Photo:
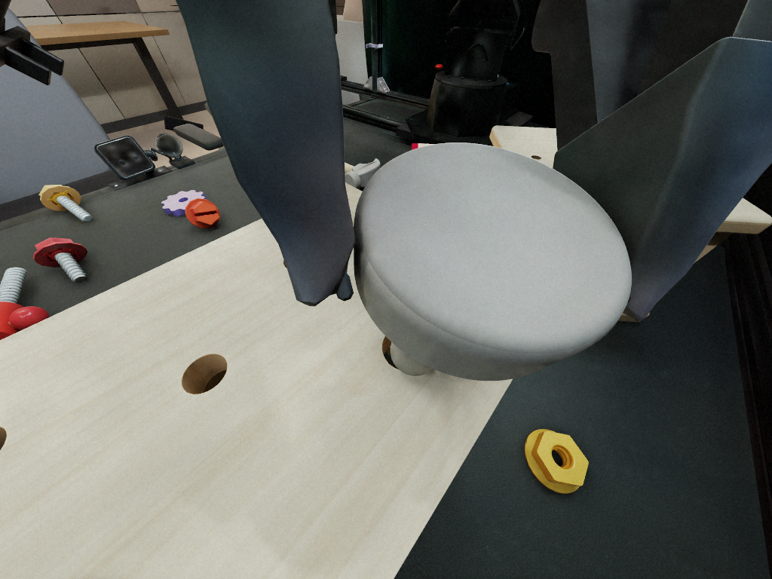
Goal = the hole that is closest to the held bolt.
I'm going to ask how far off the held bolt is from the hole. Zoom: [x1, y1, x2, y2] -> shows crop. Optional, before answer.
[290, 120, 590, 420]
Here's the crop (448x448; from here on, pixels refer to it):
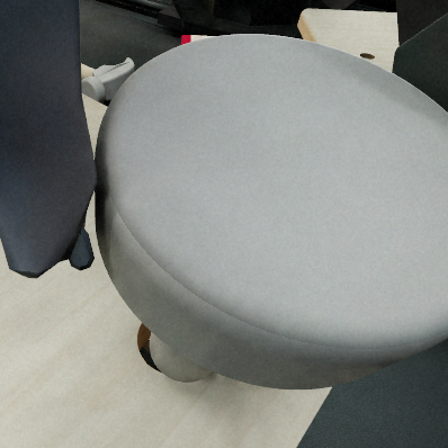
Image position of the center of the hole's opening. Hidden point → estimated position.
(174, 339)
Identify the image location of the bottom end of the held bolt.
(184, 346)
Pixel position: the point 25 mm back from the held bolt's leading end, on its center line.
(213, 297)
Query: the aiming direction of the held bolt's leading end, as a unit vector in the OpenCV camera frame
[-0.08, 0.50, 0.86]
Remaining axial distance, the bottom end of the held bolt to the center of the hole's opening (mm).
2.7 mm
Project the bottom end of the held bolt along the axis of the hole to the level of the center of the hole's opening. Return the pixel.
(182, 352)
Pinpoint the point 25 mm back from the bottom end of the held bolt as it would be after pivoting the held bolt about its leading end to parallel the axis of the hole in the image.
(200, 273)
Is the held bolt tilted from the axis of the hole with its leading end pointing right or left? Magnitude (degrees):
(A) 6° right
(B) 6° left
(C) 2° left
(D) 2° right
B
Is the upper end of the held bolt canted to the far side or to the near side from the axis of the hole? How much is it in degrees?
8° to the near side
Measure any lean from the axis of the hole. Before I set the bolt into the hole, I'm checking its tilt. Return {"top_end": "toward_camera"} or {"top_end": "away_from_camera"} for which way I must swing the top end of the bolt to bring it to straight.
{"top_end": "away_from_camera"}
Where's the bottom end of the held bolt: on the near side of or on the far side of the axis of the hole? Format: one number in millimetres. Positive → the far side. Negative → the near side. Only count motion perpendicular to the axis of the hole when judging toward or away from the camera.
-2.5
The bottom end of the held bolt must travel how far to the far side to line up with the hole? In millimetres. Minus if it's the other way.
+2.5
